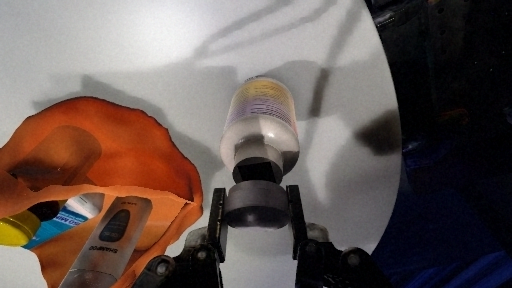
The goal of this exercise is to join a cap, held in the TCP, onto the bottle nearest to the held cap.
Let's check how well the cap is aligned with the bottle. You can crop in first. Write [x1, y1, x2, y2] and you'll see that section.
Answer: [210, 150, 320, 260]
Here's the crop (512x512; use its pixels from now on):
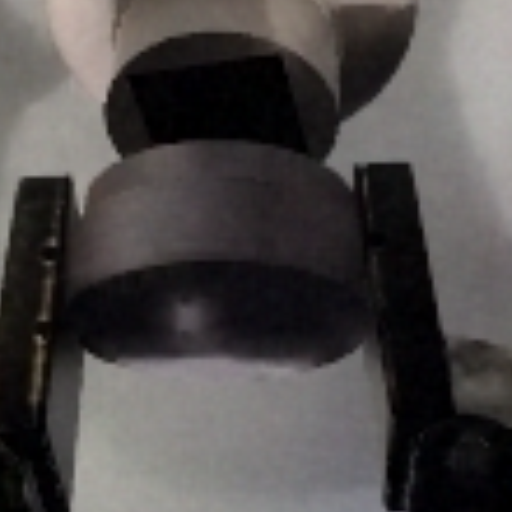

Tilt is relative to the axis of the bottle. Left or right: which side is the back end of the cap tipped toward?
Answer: Right

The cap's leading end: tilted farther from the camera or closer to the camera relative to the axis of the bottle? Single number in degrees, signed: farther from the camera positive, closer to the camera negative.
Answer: -14

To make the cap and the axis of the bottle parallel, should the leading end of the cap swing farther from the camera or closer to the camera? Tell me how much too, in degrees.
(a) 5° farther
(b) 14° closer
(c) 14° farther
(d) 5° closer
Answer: c

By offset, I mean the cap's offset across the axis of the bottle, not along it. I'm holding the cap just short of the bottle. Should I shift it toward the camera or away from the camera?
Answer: I should shift it toward the camera.

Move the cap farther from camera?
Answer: No

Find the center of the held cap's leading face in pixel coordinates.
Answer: (219, 209)

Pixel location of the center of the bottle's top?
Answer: (220, 121)

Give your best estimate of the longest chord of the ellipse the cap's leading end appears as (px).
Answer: 270 px

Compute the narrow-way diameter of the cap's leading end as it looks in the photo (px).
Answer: 126 px

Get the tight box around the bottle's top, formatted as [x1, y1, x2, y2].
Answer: [104, 31, 338, 201]

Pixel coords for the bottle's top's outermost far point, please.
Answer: (215, 202)

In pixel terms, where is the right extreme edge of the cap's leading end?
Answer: (354, 212)

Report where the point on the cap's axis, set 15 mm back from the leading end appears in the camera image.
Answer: (218, 316)

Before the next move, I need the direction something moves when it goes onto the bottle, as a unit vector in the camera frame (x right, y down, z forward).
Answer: [0.06, -0.60, 0.80]

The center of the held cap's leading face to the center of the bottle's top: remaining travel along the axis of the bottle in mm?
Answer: 8 mm

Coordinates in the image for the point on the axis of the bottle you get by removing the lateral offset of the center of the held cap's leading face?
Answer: (217, 164)

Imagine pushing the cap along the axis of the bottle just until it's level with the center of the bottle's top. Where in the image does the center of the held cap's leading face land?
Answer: (222, 166)
